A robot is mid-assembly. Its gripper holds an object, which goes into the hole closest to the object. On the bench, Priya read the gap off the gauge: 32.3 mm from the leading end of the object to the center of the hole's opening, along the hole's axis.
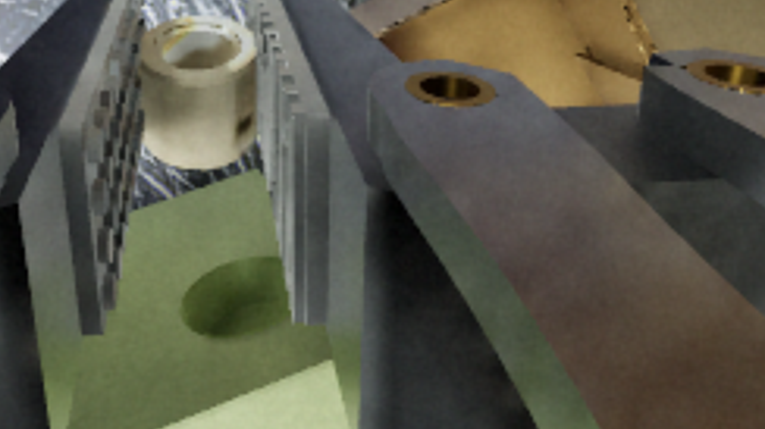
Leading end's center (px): (200, 131)
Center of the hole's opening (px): (243, 293)
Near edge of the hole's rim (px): (254, 333)
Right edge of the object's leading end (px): (257, 123)
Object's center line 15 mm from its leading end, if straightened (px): (175, 43)
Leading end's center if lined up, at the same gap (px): (196, 122)
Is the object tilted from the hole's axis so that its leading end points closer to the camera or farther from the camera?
Farther
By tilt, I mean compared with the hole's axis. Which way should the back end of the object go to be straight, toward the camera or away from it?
Away from the camera, by 22°.
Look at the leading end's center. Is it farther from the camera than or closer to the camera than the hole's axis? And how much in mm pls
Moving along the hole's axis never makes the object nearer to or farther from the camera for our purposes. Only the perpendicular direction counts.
Closer, 4.9 mm
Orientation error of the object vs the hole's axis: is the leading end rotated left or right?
Left
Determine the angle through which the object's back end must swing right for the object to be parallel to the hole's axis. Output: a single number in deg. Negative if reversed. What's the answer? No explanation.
-11
